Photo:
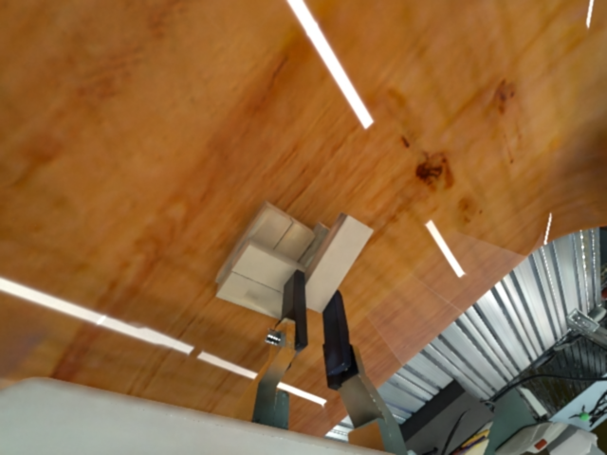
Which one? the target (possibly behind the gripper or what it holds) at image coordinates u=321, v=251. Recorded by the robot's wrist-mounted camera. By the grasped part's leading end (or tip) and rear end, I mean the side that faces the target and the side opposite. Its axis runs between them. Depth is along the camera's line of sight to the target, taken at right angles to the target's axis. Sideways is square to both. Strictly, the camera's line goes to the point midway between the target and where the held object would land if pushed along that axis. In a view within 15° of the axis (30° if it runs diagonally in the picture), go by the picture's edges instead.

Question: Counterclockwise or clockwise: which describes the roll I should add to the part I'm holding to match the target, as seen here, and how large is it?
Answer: Clockwise, 3°.
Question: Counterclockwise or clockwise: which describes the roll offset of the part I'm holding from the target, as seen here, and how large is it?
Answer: Counterclockwise, 3°.
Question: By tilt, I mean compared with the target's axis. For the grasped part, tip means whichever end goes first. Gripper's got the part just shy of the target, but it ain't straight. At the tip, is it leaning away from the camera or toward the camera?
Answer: Away
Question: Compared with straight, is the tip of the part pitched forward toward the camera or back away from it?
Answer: The tip is pitched back away from the camera.
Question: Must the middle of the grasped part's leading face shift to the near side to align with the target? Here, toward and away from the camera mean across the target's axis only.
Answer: No
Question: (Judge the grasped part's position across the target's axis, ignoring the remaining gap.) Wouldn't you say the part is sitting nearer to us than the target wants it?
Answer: Yes
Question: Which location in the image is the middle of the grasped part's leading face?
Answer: (328, 259)
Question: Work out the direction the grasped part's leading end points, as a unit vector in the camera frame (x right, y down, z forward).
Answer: [-0.18, -0.24, 0.95]
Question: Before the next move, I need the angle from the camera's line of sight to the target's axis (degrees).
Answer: 34°
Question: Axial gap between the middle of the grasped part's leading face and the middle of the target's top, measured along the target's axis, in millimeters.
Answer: 17.3 mm
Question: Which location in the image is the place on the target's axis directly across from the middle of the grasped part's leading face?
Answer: (329, 261)
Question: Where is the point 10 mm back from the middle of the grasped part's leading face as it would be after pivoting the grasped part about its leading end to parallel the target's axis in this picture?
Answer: (332, 265)
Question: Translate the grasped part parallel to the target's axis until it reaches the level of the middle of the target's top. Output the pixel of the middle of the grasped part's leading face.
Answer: (320, 249)
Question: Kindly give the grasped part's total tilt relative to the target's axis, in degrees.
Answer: 8°
